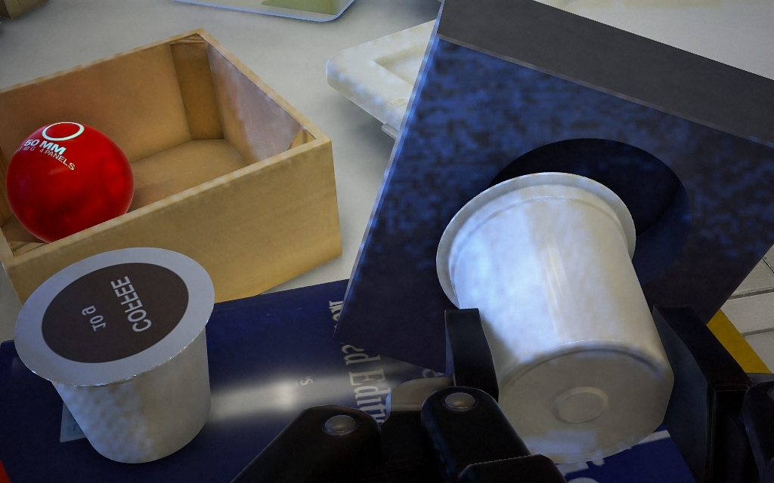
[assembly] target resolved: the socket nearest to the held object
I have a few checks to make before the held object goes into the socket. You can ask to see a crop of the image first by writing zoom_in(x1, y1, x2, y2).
zoom_in(294, 3, 774, 483)
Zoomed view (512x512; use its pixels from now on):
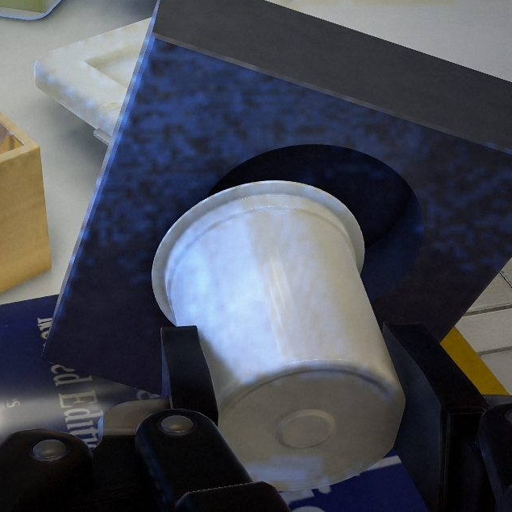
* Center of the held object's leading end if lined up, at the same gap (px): [307, 252]
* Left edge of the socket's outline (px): [194, 238]
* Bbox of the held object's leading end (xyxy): [151, 180, 363, 344]
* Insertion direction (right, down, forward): [0.16, -0.65, 0.74]
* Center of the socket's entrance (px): [306, 237]
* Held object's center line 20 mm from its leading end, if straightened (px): [254, 332]
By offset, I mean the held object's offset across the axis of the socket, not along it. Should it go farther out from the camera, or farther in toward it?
Farther in toward the camera, 4.9 mm.
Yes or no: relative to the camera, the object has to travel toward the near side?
Yes
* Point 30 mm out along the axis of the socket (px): [309, 334]
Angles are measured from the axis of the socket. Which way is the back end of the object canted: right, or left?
It's canted right.
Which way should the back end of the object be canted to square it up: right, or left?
It should be canted left.
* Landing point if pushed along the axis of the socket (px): [257, 254]
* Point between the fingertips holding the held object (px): [286, 364]
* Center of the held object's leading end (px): [257, 268]
